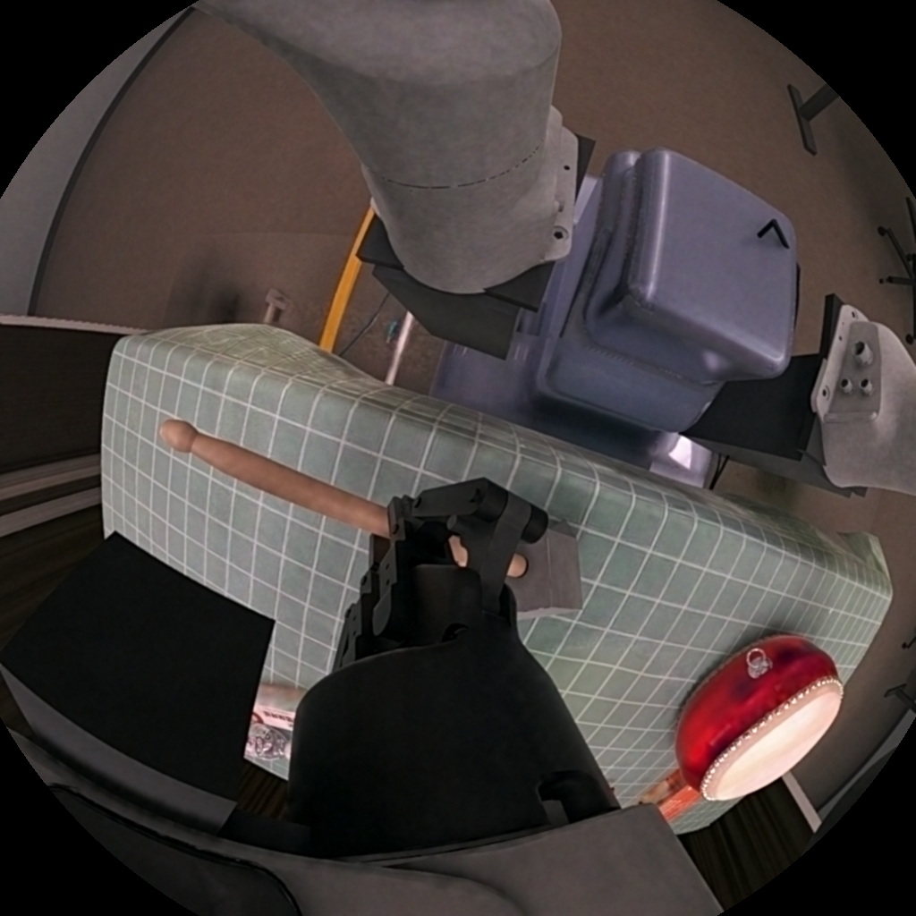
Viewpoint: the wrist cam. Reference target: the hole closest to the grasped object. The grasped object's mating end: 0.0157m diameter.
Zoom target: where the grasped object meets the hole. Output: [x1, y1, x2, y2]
[500, 530, 600, 630]
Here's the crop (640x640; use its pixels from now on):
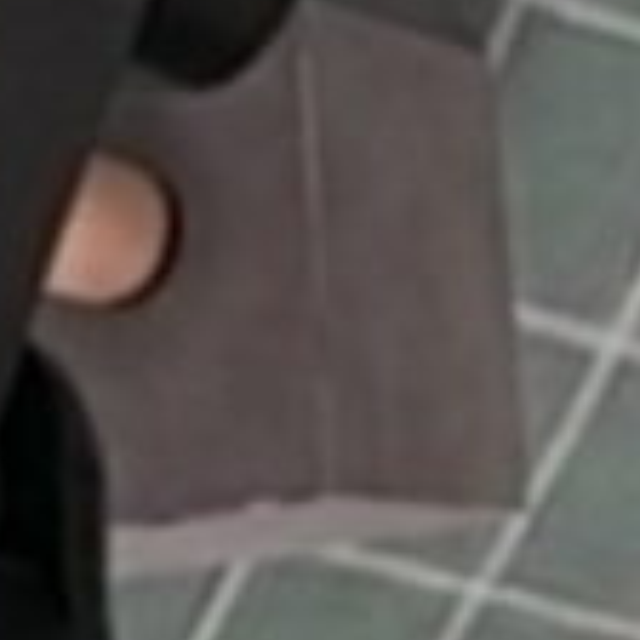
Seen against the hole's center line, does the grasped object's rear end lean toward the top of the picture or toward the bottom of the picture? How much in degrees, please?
Up, 3 degrees
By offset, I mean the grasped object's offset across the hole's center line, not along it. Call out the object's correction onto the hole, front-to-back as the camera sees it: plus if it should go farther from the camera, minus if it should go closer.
+1.8 mm
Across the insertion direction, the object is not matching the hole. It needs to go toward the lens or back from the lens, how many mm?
Back from the lens, 1.8 mm.
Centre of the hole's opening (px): (127, 236)
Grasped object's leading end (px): (125, 238)
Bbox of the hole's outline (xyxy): [75, 163, 182, 309]
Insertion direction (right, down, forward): [0.79, 0.34, 0.51]
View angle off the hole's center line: 45 degrees
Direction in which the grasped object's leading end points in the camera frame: [0.76, 0.39, 0.52]
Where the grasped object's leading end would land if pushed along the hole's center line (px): (138, 240)
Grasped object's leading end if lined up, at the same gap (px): (115, 233)
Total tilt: 3 degrees
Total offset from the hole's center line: 1.8 mm
